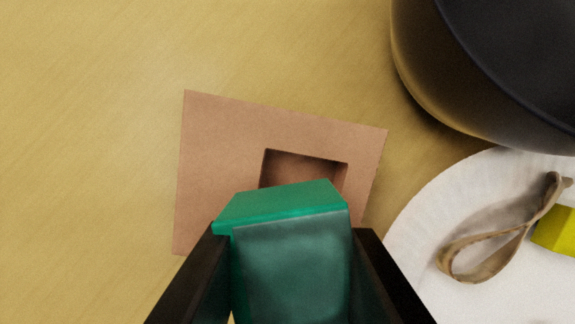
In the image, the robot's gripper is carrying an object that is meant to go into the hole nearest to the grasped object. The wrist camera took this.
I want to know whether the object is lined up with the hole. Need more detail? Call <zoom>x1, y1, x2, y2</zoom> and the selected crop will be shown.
<zoom>210, 90, 430, 310</zoom>
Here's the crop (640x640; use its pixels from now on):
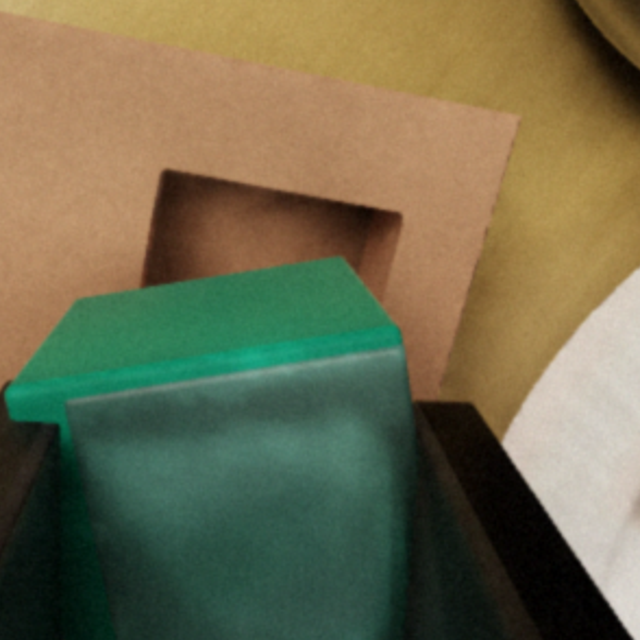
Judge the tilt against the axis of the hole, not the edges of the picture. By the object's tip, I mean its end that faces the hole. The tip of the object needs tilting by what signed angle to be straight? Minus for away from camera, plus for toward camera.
+4°
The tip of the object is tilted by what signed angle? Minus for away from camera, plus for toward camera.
-4°
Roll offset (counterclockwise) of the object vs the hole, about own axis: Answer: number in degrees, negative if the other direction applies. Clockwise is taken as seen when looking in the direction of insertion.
20
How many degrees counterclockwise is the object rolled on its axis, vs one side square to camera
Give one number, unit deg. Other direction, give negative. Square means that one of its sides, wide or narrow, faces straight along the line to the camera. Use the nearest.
8
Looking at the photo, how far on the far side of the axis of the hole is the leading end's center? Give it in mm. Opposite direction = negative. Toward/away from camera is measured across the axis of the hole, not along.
5
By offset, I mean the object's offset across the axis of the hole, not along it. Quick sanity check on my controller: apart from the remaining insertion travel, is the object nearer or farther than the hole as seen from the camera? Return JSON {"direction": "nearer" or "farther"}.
{"direction": "farther"}
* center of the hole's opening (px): (258, 310)
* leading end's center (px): (231, 408)
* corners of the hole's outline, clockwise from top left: (160, 167), (406, 213), (346, 438), (120, 401)
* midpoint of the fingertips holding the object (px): (233, 473)
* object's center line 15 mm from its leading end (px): (233, 479)
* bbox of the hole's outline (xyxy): [120, 167, 406, 438]
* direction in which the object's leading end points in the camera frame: [0.00, -0.16, 0.99]
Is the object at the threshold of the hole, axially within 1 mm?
no
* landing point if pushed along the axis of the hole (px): (228, 344)
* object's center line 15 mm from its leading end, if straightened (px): (235, 488)
